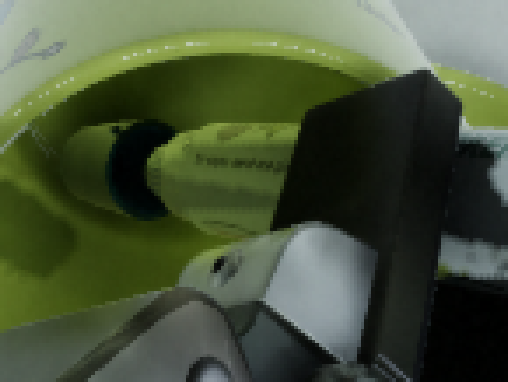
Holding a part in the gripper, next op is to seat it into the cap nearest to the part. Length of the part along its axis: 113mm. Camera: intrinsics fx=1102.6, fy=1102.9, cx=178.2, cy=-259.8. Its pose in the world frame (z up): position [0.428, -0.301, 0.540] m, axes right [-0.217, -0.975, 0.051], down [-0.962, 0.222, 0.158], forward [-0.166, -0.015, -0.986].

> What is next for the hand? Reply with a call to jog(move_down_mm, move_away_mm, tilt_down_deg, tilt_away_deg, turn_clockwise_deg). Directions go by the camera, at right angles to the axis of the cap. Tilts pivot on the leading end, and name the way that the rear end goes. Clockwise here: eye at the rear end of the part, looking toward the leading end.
jog(0.0, 2.8, 0, -5, 0)
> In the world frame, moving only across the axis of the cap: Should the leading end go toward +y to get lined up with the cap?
No
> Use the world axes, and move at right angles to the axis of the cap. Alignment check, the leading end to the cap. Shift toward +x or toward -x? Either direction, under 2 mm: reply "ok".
ok
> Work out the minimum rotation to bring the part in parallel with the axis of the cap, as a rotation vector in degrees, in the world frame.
[-4, 2, 2]
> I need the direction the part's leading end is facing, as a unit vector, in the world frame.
[-0.28, 0.53, -0.80]
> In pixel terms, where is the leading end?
[147, 169]
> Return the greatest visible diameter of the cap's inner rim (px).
87
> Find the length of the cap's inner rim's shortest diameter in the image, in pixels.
73
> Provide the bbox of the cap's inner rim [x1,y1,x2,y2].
[112, 126, 185, 213]
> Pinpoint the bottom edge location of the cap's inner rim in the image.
[145, 213]
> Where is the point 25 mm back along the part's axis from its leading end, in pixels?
[220, 177]
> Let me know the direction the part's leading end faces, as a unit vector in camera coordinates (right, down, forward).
[-0.50, 0.26, 0.82]
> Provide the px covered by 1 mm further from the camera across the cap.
4.9
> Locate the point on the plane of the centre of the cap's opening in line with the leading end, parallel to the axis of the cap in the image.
[135, 168]
